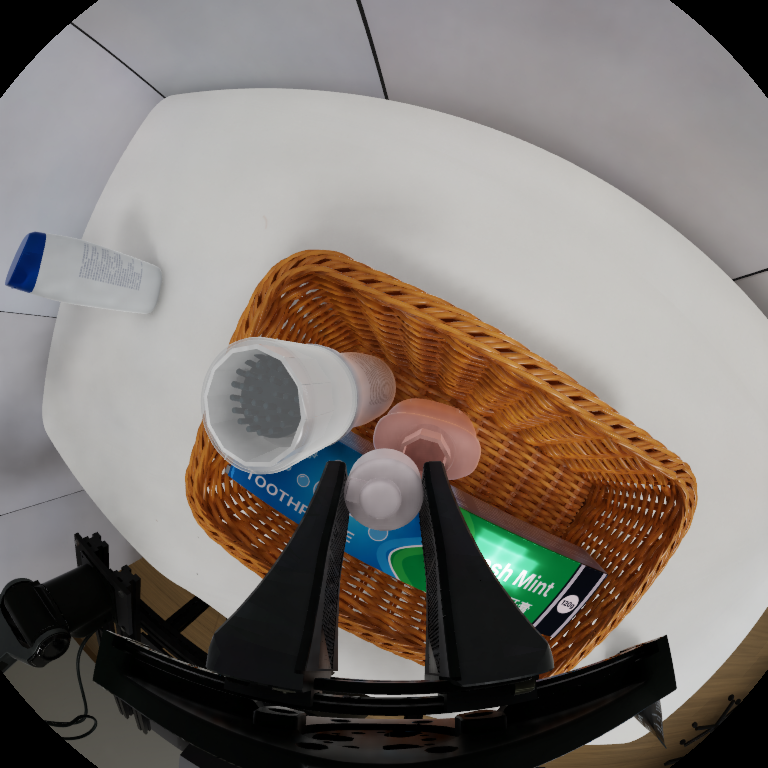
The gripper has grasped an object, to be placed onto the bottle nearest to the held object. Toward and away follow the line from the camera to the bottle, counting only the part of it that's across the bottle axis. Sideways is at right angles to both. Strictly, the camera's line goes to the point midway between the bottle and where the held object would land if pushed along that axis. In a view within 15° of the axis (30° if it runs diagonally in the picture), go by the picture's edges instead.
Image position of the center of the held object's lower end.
[384, 481]

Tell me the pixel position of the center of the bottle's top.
[423, 461]

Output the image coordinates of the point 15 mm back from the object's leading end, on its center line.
[383, 497]

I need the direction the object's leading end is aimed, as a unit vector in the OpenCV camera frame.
[0.03, -0.05, 1.00]

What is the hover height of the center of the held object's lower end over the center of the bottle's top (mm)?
7 mm

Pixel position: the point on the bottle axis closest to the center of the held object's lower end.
[421, 466]

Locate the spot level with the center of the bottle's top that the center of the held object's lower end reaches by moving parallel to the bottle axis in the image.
[388, 476]

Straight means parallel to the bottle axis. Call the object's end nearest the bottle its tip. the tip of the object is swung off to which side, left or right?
left

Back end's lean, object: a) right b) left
a

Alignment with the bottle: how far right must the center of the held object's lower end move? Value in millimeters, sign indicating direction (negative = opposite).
10

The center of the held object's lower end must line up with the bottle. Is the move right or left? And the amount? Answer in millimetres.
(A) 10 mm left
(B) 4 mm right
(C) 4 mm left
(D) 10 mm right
D

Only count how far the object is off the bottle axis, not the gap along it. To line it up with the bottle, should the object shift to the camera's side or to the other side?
the camera's side
